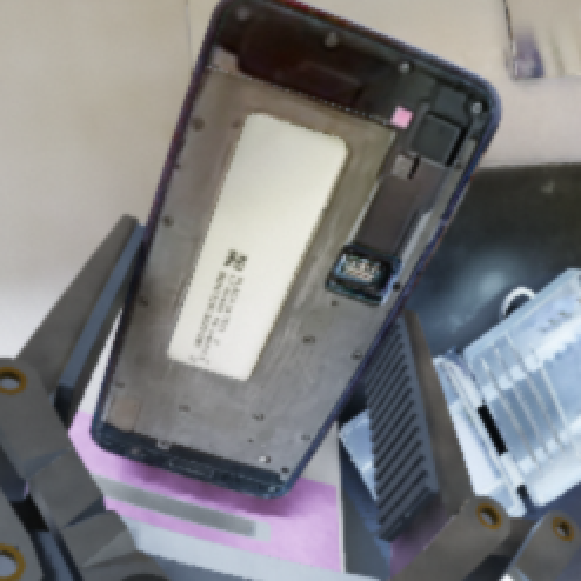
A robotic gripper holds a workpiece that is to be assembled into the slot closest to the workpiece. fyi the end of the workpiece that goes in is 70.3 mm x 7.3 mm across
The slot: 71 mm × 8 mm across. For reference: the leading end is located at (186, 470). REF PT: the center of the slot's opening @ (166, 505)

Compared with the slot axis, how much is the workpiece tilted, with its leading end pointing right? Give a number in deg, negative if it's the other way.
0
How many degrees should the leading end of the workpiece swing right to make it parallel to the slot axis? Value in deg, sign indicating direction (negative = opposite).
0
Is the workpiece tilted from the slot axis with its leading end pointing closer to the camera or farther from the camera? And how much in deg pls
1° farther
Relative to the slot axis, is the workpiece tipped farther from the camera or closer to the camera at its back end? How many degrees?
1° closer
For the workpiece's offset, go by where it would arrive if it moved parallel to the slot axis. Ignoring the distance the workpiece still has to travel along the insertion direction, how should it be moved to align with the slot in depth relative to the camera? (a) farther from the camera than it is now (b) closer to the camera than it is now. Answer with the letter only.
a
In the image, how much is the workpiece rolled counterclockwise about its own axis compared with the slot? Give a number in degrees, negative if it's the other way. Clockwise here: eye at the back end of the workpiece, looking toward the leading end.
-1
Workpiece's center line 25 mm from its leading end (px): (207, 423)
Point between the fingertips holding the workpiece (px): (264, 278)
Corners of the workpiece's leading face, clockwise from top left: (101, 434), (272, 486), (271, 502), (96, 449)
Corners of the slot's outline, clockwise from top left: (77, 468), (256, 521), (255, 538), (71, 484)
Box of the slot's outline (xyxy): [71, 468, 256, 538]
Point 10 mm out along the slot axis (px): (173, 490)
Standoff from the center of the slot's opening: 25.4 mm
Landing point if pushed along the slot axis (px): (167, 510)
